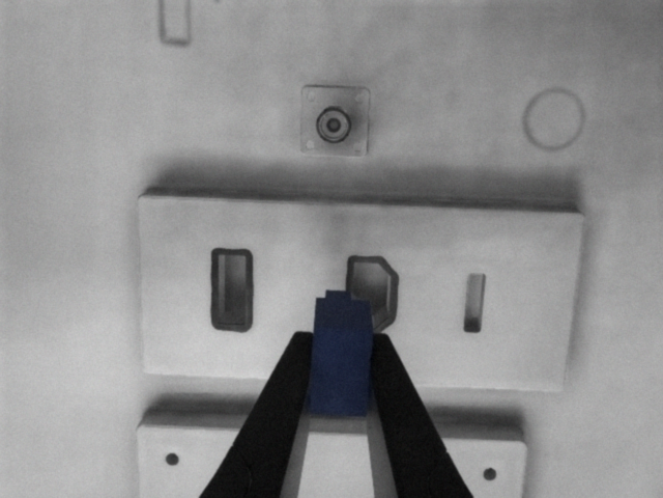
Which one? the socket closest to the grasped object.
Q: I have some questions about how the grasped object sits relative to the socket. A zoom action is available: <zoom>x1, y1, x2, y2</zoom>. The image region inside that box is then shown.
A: <zoom>270, 230, 440, 400</zoom>
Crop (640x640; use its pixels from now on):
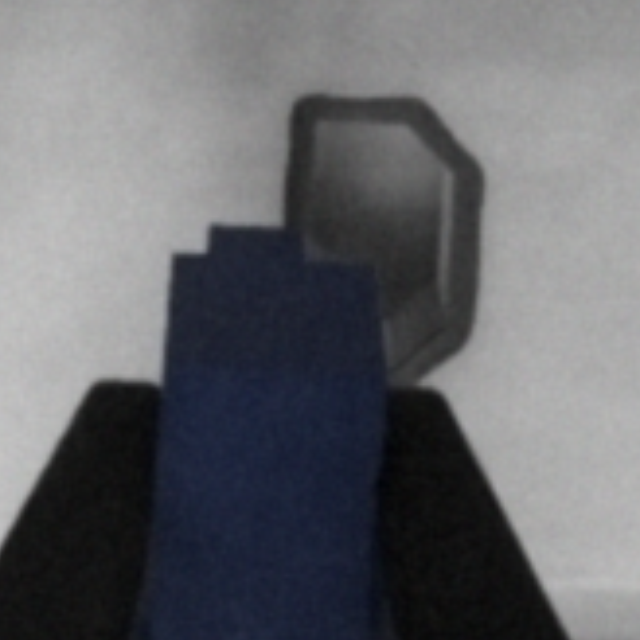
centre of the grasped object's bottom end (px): (264, 341)
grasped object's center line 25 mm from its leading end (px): (264, 524)
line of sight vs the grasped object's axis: 24.5 degrees
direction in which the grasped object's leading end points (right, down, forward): [0.01, -0.32, 0.95]
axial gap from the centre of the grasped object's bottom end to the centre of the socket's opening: 13 mm
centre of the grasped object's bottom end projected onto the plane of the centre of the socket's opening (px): (265, 278)
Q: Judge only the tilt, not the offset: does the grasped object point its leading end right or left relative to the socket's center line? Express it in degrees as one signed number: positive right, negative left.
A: -0.3
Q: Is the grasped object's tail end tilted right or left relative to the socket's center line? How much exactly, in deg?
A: right, 0.3 degrees
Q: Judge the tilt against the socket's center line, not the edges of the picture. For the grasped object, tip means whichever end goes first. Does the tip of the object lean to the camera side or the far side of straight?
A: It leans to the camera side, by 4.7°.
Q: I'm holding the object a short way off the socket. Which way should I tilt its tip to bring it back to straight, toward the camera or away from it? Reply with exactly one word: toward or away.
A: away
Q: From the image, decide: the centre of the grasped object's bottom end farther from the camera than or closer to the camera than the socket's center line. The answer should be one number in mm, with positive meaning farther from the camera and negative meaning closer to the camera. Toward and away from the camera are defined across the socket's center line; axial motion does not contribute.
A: 2
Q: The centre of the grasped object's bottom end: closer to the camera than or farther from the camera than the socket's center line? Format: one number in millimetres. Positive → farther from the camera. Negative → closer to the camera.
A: 2
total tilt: 4.7 degrees
